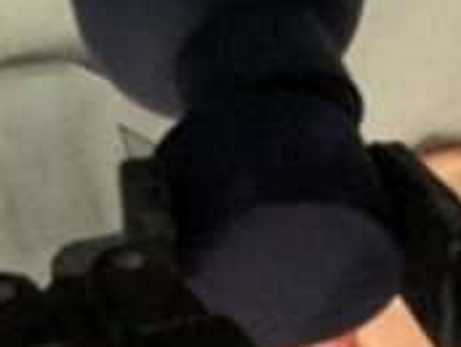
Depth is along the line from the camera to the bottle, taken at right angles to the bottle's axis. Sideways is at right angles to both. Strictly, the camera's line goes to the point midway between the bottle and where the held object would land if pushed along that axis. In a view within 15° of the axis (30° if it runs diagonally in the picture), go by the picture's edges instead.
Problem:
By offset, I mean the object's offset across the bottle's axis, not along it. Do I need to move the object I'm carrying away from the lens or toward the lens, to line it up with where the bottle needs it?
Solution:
I need to move it away from the lens.

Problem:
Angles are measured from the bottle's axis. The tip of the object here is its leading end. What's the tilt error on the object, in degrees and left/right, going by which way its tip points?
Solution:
5° right

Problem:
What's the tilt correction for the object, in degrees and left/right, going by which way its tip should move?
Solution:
5° left

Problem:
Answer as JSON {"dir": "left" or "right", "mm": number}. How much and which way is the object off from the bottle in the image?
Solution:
{"dir": "left", "mm": 7.4}

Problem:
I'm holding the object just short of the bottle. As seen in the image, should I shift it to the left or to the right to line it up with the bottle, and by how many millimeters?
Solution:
To the right, 7.4 mm

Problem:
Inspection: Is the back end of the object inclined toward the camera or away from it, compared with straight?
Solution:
The back end is inclined 7° toward the camera.

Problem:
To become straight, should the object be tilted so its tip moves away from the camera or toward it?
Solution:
It should be tilted so its tip moves toward the camera.

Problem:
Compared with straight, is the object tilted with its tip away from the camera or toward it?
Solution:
It's tilted with its tip away from the camera.
